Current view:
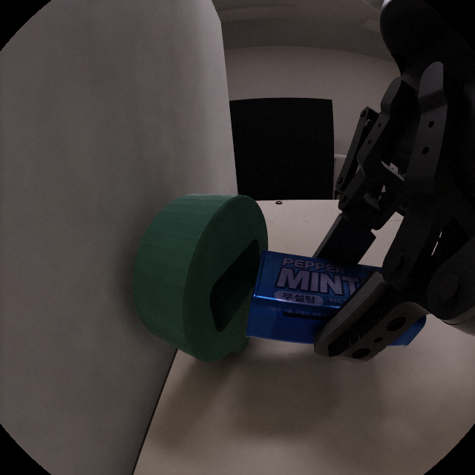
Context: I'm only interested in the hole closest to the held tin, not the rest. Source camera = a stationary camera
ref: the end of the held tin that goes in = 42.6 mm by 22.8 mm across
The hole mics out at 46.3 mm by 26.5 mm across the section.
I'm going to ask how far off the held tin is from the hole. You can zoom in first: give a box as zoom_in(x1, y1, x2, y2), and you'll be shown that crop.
zoom_in(220, 140, 440, 360)
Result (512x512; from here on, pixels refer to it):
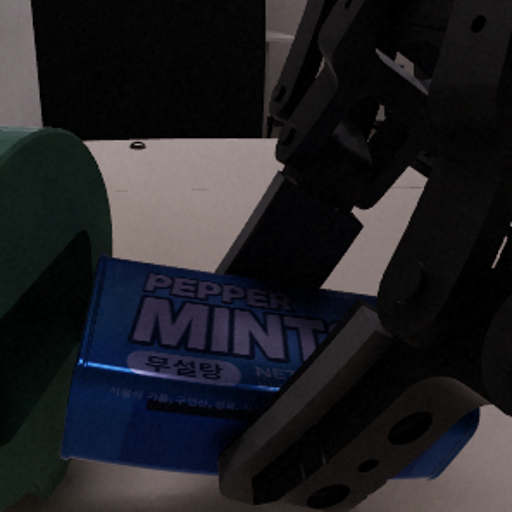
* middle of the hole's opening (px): [48, 331]
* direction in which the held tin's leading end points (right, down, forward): [-0.98, -0.15, 0.16]
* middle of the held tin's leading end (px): [82, 347]
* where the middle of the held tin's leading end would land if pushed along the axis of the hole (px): [49, 339]
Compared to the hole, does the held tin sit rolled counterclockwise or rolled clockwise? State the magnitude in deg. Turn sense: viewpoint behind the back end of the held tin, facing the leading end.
clockwise, 1°
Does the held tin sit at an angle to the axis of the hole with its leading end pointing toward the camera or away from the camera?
toward
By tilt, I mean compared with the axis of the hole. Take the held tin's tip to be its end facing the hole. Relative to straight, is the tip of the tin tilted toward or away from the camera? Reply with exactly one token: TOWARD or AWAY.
TOWARD
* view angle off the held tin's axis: 88°
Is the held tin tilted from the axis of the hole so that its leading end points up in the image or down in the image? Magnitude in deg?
down, 3°
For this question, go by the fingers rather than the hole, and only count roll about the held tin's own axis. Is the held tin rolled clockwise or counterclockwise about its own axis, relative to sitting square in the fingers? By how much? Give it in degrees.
clockwise, 1°
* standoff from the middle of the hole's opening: 7 mm
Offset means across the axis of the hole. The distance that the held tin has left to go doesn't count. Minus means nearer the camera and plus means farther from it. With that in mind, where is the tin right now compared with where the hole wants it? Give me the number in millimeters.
+2 mm
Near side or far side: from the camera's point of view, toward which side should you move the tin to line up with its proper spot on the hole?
Near side
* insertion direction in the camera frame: [-0.89, -0.13, 0.44]
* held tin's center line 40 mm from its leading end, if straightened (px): [293, 389]
